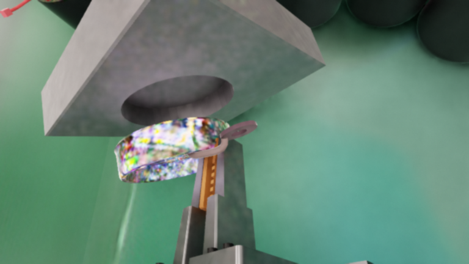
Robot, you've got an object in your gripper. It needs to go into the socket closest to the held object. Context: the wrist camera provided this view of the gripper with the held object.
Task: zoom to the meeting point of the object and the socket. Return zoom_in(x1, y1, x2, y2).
zoom_in(50, 0, 300, 250)
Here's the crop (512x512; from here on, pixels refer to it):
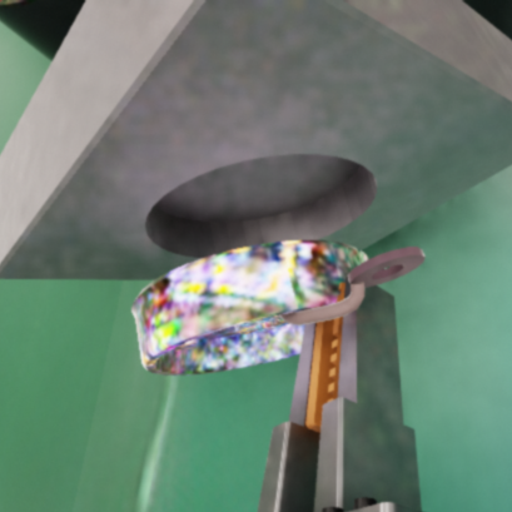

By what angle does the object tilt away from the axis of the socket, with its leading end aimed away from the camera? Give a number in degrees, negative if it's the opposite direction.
+1

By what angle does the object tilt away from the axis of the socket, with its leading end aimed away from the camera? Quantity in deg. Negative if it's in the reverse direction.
+1
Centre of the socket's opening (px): (268, 215)
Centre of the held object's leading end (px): (256, 283)
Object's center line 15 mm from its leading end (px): (266, 327)
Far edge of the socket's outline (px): (274, 252)
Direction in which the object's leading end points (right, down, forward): [-0.26, -0.92, 0.27]
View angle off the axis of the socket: 66 degrees
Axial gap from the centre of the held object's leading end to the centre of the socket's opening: 22.5 mm
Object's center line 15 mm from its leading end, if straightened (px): (266, 328)
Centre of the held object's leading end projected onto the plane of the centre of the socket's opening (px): (242, 221)
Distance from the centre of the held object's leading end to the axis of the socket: 8.6 mm
